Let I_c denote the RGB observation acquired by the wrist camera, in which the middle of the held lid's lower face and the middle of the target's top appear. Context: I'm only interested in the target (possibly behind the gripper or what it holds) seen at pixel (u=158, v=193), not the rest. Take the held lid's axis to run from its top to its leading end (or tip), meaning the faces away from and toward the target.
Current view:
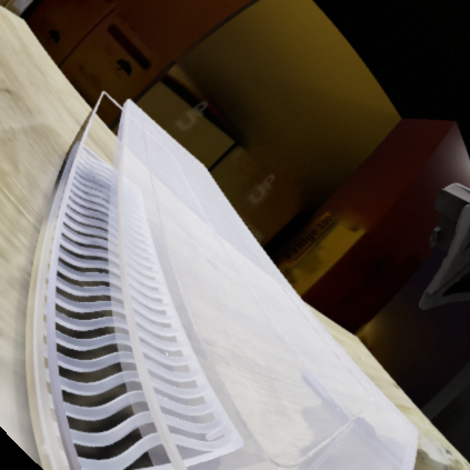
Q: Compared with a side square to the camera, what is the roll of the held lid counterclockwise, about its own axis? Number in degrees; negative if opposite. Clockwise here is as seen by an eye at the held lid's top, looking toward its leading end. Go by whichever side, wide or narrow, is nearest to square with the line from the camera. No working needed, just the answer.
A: 36.0
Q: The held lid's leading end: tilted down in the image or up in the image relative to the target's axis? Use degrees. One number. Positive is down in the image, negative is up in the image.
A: 0.9
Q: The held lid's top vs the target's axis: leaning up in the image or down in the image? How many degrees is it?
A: Up, 0.9 degrees
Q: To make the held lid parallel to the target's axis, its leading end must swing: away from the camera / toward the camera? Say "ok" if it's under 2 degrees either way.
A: ok
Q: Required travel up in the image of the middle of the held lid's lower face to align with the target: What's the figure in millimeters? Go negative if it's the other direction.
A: 27.3
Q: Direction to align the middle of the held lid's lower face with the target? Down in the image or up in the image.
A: Up
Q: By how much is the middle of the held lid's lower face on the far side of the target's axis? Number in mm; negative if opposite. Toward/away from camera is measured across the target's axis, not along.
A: -7.1
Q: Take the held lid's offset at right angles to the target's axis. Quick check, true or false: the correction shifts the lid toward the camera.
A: False
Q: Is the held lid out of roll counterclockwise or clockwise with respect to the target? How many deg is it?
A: Clockwise, 2.6 degrees
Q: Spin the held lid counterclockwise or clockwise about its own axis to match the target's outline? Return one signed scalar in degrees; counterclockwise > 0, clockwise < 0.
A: 2.6
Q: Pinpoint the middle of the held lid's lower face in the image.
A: (199, 222)
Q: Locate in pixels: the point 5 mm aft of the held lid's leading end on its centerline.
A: (205, 215)
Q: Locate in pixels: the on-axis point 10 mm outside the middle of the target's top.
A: (169, 180)
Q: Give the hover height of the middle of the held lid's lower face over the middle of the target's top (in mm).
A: 6.7 mm
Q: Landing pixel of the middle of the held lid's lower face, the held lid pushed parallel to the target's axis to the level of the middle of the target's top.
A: (191, 231)
